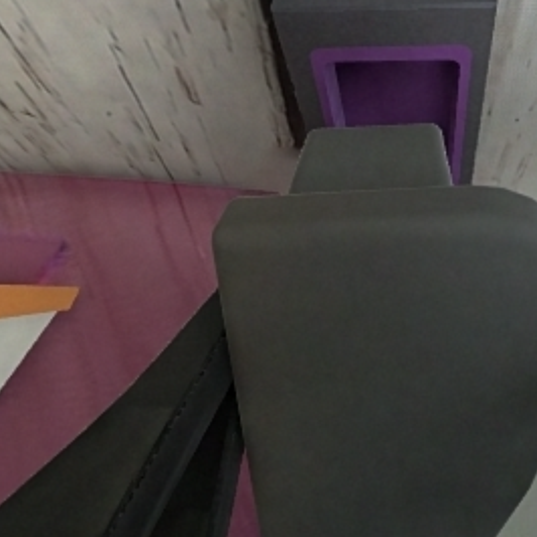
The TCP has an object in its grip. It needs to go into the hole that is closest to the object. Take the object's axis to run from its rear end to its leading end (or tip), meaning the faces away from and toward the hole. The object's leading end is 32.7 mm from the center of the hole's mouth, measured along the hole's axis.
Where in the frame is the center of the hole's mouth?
[395, 139]

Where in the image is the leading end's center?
[381, 233]

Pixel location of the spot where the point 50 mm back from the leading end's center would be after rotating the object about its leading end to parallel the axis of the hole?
[373, 455]

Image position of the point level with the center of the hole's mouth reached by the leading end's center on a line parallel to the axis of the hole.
[384, 138]

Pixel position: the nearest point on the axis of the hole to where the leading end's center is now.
[393, 233]

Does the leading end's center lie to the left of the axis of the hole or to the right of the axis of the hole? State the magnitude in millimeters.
left, 3.5 mm

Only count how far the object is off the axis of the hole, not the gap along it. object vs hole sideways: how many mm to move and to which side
3.5 mm, right

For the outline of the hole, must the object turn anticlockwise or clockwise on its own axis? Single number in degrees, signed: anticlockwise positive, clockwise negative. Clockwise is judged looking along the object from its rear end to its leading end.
-1

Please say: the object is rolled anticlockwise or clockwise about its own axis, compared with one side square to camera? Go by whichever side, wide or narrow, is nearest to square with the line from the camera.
anticlockwise

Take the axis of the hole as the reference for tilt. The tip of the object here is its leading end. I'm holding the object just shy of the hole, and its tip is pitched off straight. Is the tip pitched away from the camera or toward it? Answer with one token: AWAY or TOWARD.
AWAY

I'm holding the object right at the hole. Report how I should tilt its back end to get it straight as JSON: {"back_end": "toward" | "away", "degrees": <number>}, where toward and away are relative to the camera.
{"back_end": "away", "degrees": 26}

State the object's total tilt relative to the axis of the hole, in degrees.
26°
